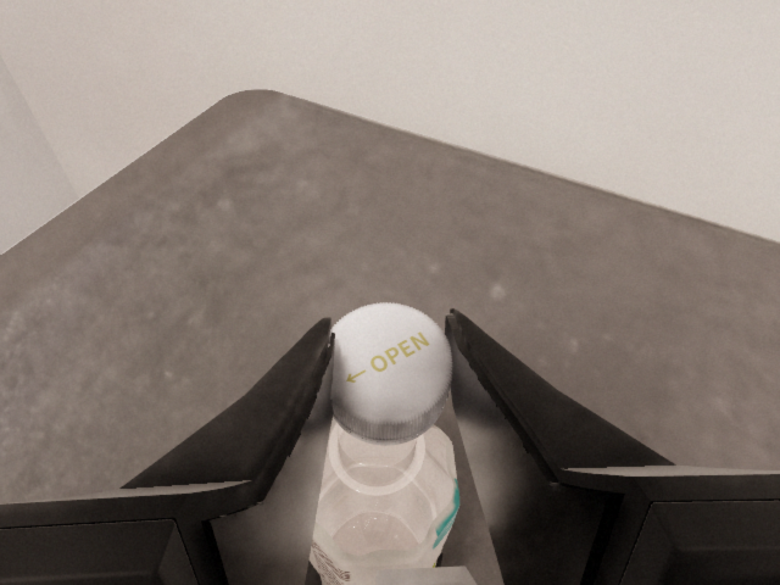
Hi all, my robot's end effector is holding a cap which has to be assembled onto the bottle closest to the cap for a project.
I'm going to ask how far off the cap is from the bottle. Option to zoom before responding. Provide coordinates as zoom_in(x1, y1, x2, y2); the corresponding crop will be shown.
zoom_in(230, 280, 470, 520)
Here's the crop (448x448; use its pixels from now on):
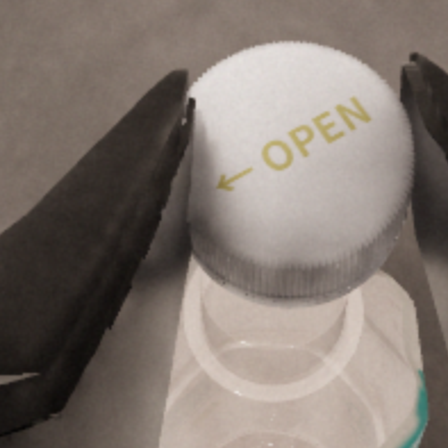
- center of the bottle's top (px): (274, 274)
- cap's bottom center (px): (290, 195)
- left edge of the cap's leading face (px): (176, 192)
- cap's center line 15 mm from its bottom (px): (290, 145)
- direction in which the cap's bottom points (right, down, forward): [-0.01, 0.55, 0.84]
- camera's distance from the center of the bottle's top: 15.8 cm
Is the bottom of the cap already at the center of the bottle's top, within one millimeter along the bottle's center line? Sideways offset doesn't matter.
no
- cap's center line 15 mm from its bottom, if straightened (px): (292, 132)
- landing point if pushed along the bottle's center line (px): (286, 300)
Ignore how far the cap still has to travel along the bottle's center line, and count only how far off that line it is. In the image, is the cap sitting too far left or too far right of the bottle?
Right
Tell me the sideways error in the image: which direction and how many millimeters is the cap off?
Right, 2 mm
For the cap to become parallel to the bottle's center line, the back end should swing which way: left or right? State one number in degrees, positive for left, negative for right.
-1
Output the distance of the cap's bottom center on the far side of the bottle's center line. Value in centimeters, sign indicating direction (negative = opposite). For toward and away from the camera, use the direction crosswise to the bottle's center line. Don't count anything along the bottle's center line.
-0.4
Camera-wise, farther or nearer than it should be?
Nearer
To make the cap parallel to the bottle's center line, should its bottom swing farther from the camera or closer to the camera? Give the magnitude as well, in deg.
closer, 6°
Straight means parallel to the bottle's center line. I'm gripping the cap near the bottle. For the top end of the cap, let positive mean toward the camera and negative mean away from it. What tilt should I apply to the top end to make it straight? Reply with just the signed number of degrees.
-6
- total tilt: 6°
